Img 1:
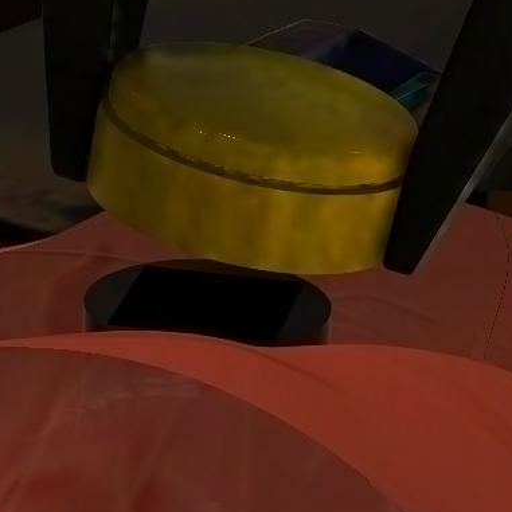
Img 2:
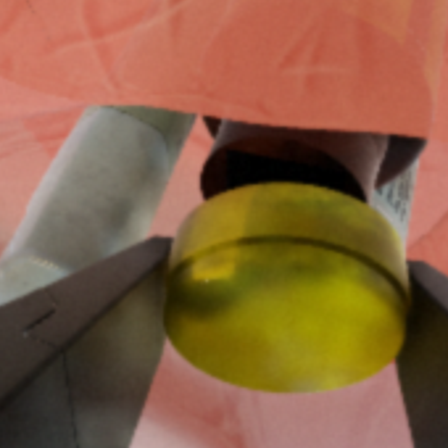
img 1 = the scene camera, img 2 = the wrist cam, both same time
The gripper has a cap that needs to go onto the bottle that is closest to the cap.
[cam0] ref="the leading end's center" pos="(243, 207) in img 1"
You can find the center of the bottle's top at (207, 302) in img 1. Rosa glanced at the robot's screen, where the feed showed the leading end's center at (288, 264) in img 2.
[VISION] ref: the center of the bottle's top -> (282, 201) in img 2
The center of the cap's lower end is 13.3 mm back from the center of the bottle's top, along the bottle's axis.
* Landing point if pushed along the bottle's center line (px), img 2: (304, 206)
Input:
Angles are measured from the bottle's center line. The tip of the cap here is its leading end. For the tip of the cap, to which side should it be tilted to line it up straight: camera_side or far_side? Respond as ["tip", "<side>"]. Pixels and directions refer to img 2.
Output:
["tip", "camera_side"]
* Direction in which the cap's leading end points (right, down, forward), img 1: [-0.21, 0.91, 0.37]
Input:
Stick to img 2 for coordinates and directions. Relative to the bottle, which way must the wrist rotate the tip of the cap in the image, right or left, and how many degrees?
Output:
Right, 9 degrees
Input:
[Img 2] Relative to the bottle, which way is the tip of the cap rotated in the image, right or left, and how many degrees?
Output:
Left, 9 degrees
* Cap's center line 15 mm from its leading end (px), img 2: (283, 340)
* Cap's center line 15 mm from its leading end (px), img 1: (268, 94)
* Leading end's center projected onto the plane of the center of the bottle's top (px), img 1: (238, 307)
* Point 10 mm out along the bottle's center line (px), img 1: (211, 228)
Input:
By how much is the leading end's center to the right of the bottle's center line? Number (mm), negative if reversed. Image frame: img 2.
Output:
+4.0
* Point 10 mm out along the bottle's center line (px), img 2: (269, 243)
